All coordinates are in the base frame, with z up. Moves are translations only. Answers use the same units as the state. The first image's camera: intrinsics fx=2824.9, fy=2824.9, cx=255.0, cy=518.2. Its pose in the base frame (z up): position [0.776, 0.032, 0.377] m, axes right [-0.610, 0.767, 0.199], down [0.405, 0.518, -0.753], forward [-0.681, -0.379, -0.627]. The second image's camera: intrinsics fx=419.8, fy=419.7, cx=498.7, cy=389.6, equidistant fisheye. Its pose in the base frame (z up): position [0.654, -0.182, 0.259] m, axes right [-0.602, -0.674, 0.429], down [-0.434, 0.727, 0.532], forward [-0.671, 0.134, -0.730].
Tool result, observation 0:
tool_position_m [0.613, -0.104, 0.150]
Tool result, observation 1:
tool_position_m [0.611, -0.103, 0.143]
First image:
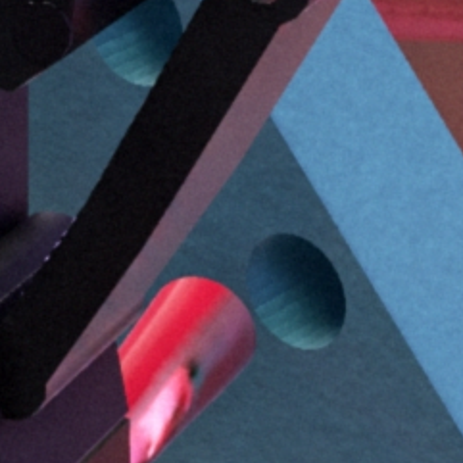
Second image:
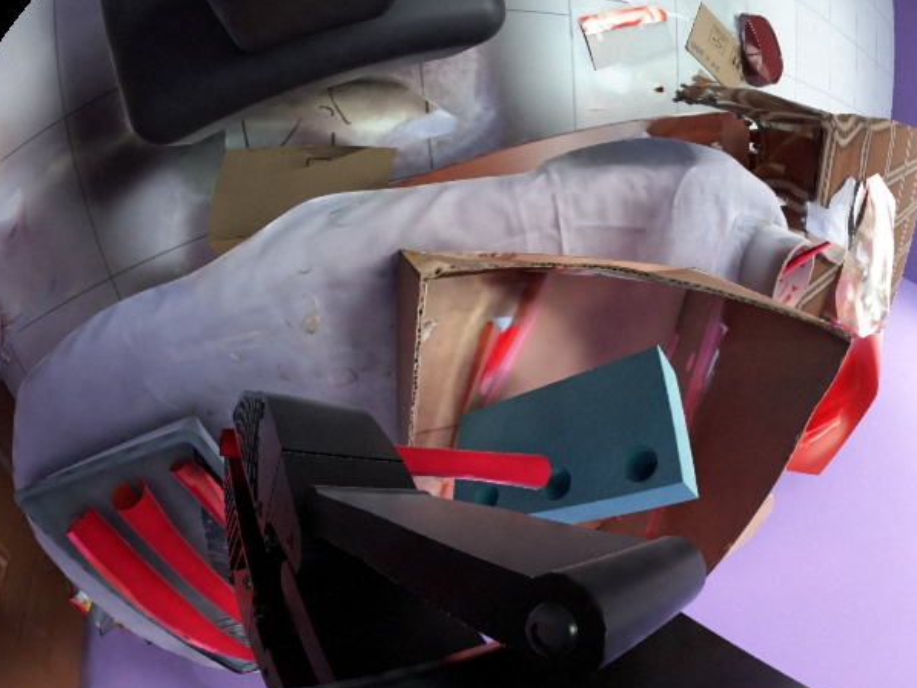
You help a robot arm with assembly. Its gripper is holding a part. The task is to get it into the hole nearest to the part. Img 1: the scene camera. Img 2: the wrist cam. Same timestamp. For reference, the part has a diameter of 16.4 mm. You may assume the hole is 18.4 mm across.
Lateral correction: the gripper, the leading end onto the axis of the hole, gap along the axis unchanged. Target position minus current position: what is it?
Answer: [0.000, 0.001, -0.002]

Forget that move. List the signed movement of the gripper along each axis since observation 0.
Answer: [-0.002, 0.001, -0.007]
